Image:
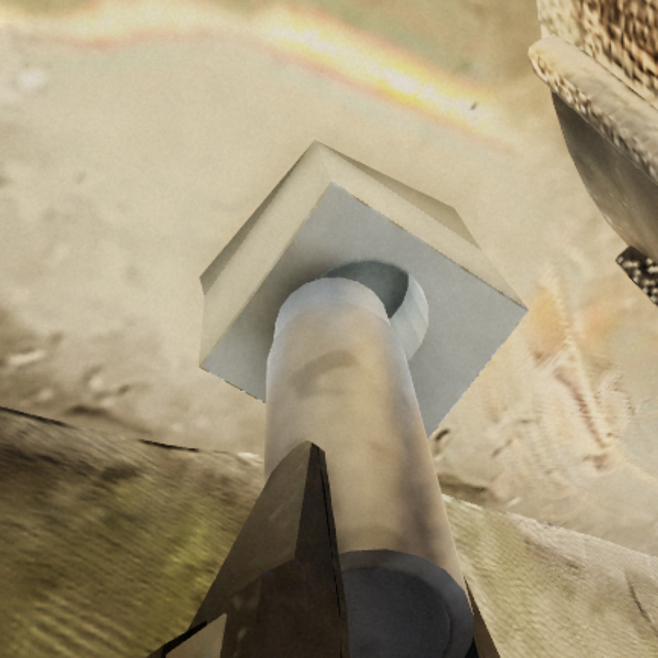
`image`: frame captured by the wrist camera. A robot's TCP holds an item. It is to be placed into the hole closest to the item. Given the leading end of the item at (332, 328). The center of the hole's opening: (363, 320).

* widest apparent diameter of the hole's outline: 132 px
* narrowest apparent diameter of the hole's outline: 119 px
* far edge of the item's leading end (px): (346, 376)
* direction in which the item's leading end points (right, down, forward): [-0.07, -0.33, 0.94]
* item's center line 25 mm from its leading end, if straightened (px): (347, 388)
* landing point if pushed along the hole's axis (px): (330, 323)
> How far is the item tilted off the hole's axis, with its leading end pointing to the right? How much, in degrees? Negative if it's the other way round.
3.9
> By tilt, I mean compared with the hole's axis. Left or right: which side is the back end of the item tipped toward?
Left
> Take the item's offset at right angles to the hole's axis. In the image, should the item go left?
No
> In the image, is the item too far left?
Yes
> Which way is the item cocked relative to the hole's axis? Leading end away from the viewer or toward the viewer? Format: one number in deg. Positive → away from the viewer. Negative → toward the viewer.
-2.4
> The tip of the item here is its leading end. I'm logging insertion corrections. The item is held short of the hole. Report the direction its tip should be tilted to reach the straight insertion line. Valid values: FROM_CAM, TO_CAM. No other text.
FROM_CAM
